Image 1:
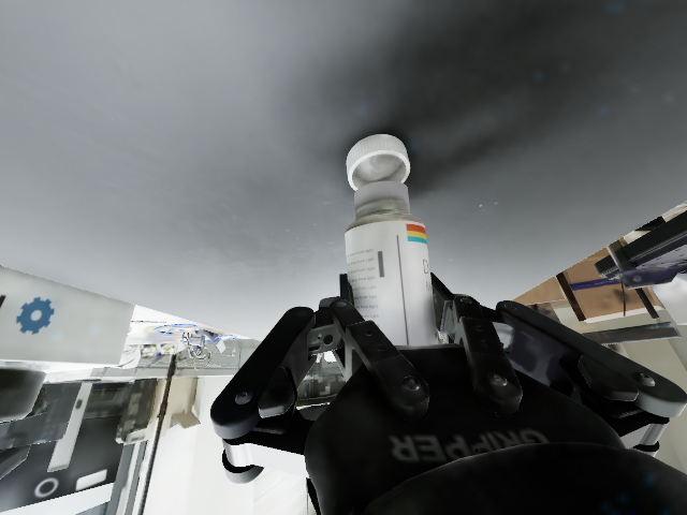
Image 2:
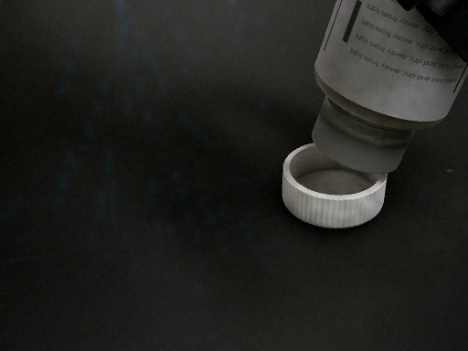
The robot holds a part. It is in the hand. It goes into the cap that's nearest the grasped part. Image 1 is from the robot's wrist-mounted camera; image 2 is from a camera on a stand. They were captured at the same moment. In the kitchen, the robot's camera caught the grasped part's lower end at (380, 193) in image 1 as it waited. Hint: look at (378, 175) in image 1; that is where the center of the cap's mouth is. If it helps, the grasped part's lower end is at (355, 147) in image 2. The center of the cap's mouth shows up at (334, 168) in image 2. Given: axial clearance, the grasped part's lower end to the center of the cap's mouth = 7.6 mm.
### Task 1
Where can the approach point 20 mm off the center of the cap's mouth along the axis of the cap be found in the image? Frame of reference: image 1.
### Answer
(383, 200)

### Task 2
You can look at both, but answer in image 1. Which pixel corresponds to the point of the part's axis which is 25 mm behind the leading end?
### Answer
(383, 229)

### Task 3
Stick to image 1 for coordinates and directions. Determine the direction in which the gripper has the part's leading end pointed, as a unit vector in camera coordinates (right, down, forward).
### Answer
[-0.06, -0.98, 0.16]

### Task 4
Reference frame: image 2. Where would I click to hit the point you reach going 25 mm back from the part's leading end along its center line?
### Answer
(379, 89)

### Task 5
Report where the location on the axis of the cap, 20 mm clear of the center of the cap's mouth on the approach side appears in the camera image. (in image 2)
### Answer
(338, 123)

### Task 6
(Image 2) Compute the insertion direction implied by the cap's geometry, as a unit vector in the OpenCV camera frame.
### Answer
[0.03, 0.82, 0.57]

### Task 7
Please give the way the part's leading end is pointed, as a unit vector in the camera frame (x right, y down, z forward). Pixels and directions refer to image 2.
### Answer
[-0.25, 0.81, 0.53]

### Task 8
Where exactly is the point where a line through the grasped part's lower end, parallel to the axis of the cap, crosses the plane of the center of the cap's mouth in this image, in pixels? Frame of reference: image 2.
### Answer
(353, 163)

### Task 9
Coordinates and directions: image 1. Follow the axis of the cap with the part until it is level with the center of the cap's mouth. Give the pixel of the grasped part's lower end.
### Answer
(378, 184)

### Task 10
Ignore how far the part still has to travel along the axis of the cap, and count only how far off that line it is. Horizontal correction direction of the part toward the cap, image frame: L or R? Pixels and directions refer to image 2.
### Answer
L

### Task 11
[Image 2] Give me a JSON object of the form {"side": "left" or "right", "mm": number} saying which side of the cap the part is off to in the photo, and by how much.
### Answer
{"side": "right", "mm": 7}

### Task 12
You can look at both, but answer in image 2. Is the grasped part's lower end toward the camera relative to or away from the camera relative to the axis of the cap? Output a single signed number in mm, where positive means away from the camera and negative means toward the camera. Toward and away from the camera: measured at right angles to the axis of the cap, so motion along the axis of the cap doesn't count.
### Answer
4

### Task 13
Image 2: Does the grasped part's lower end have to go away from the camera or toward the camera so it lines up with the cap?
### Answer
toward

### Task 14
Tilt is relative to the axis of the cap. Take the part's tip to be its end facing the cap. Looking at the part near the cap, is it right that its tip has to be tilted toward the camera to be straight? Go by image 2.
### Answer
No

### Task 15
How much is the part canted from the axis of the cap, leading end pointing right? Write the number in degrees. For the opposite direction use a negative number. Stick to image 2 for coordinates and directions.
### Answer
-15

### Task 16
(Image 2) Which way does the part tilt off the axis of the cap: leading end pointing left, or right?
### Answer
left

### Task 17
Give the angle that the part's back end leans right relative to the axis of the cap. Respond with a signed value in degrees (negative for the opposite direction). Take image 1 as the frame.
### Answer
-5
